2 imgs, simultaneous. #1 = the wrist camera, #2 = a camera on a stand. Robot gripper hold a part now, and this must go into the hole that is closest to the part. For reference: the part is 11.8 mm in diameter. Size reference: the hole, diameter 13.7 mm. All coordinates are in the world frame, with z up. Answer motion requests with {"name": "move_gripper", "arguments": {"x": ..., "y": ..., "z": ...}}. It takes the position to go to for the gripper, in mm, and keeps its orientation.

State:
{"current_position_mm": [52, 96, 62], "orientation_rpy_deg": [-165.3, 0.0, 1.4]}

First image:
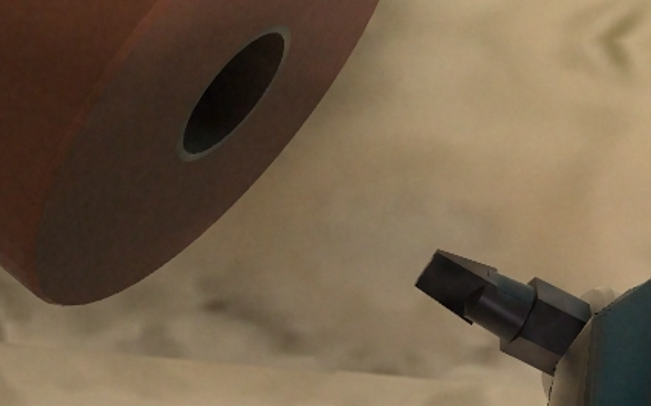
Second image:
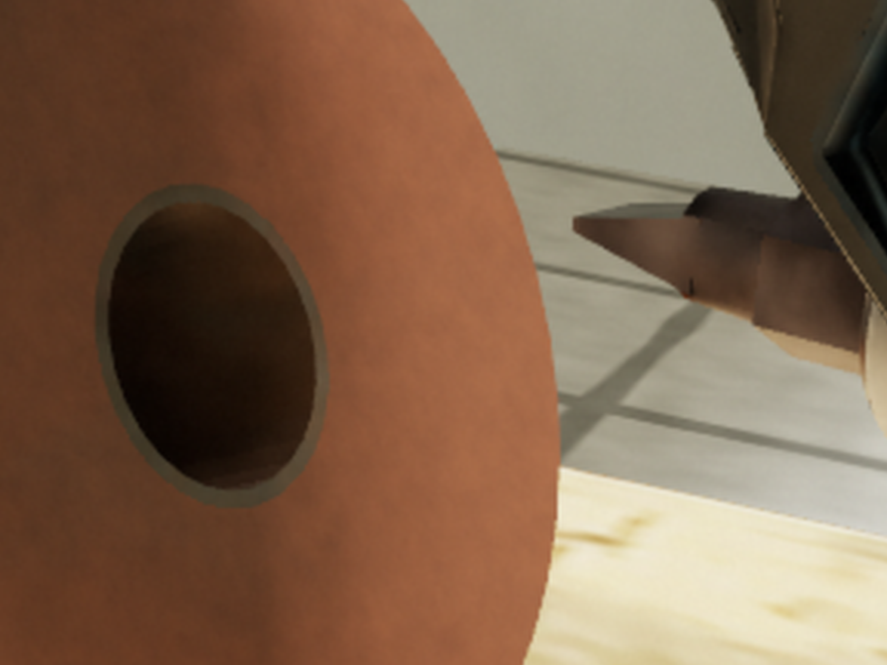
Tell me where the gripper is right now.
[52, 96, 62]

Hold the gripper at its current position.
{"name": "move_gripper", "arguments": {"x": 52, "y": 96, "z": 62}}
